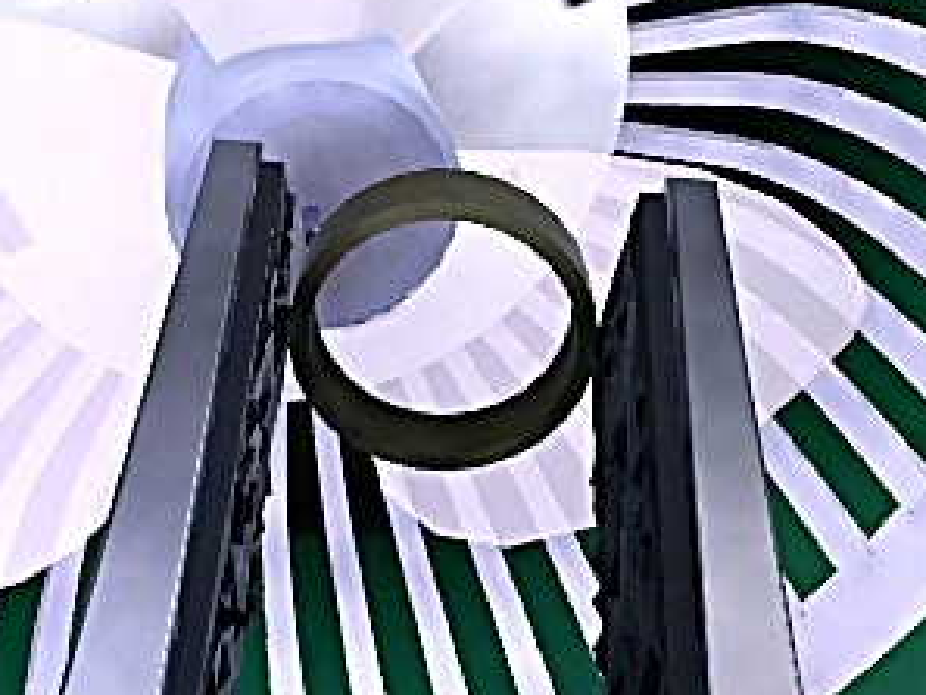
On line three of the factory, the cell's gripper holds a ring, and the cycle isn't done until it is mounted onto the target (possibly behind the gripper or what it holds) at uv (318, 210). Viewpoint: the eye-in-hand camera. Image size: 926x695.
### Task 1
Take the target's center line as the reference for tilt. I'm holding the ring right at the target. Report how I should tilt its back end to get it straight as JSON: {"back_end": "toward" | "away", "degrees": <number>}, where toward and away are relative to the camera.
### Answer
{"back_end": "away", "degrees": 4}

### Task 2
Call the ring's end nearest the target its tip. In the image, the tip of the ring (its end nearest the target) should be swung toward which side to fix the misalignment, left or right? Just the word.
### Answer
left

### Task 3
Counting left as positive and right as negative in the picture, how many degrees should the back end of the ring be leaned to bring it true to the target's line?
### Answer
-11°

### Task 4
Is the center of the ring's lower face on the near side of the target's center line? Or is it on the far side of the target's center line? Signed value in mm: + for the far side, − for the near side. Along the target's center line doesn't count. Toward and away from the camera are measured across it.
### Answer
9

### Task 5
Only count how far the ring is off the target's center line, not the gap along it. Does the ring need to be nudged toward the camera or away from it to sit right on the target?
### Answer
Toward it

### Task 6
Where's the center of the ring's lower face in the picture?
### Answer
[442, 305]

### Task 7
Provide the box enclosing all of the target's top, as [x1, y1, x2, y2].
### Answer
[175, 70, 458, 337]

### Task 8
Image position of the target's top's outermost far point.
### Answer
[359, 329]

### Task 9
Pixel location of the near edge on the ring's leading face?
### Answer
[402, 172]

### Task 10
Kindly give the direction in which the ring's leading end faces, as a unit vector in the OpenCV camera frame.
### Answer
[0.08, -0.48, 0.87]

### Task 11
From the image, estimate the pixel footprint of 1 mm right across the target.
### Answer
10.0

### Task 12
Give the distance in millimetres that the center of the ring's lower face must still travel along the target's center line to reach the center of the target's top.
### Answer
10 mm

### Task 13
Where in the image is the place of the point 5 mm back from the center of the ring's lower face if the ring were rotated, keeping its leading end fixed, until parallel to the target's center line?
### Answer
[452, 330]

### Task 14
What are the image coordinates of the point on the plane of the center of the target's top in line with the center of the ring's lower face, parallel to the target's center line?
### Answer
[423, 259]
